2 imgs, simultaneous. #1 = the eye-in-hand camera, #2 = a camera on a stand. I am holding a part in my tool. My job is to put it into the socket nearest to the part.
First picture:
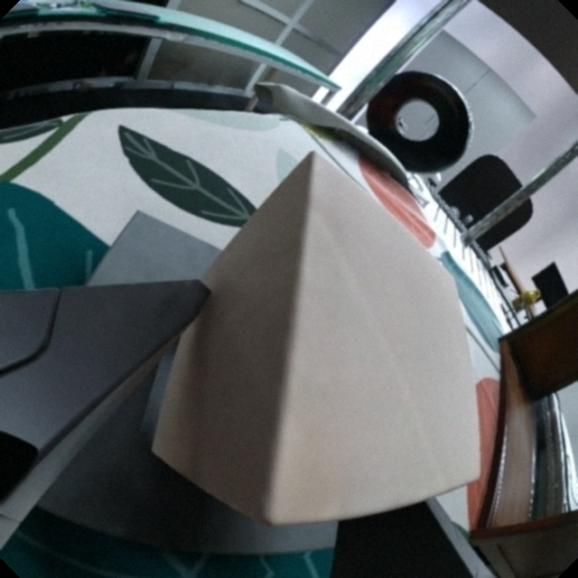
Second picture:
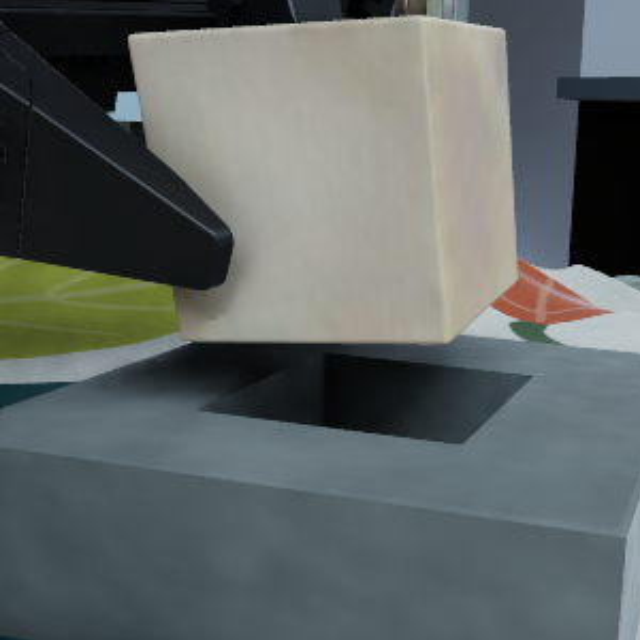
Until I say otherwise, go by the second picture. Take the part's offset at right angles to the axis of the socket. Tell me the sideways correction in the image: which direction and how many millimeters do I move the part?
Right, 3 mm
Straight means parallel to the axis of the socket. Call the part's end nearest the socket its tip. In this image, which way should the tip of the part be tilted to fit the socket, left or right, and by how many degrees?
Left, 6 degrees
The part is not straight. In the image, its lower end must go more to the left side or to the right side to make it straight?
left
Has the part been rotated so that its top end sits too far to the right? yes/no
no
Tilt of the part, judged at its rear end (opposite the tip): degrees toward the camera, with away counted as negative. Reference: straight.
2°
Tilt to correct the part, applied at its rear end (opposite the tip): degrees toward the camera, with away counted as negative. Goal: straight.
-2°
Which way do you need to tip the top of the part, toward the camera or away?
away
